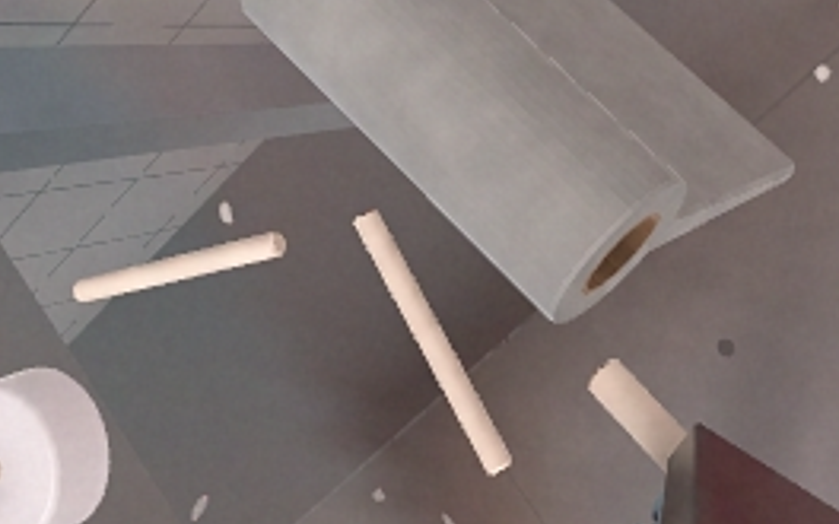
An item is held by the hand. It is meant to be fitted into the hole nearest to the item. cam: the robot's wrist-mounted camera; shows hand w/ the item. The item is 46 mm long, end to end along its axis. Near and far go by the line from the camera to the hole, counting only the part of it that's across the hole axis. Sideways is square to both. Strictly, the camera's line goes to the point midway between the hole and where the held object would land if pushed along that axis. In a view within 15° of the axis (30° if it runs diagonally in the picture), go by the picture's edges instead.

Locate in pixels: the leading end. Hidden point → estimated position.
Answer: [600, 371]
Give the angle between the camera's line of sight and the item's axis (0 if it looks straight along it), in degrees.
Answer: 73 degrees
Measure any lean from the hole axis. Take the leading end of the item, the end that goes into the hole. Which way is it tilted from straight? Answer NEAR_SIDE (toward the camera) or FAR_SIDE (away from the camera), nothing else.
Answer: FAR_SIDE
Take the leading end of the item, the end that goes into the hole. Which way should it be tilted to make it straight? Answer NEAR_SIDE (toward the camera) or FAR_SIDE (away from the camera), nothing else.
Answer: NEAR_SIDE
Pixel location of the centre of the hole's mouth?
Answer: [621, 253]
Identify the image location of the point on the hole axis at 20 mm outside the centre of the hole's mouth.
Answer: [765, 391]
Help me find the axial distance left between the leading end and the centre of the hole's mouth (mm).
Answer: 6.5 mm
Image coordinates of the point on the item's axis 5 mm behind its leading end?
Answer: [633, 407]
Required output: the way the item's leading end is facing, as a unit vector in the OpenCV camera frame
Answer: [-0.68, -0.61, 0.42]
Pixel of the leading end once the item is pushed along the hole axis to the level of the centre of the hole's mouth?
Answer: [556, 327]
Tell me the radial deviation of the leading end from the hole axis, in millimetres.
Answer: 10.2 mm
